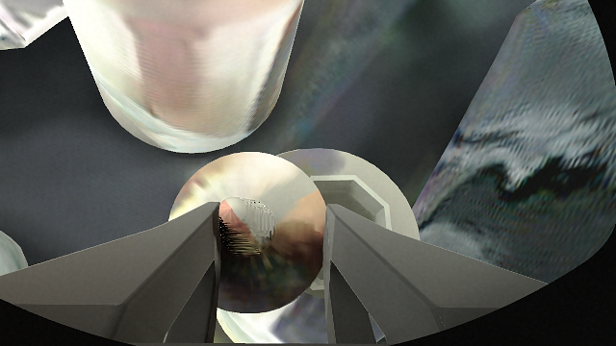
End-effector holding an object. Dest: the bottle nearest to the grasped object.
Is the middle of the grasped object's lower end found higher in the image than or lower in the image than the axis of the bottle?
Lower

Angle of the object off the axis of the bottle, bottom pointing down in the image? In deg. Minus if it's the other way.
-4.0

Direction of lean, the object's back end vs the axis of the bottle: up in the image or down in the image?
Down

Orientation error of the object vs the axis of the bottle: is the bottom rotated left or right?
Right

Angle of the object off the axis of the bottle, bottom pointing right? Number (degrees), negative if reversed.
9.8
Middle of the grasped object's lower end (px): x=254, y=237
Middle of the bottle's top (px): x=337, y=228
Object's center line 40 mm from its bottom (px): x=232, y=209
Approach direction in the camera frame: [-0.16, 0.29, 0.94]
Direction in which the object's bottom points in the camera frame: [0.01, 0.23, 0.97]
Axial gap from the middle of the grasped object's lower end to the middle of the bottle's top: 4.8 mm
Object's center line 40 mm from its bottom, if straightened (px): x=270, y=195
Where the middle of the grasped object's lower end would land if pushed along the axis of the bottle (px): x=252, y=240
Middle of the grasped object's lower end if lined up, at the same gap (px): x=341, y=224
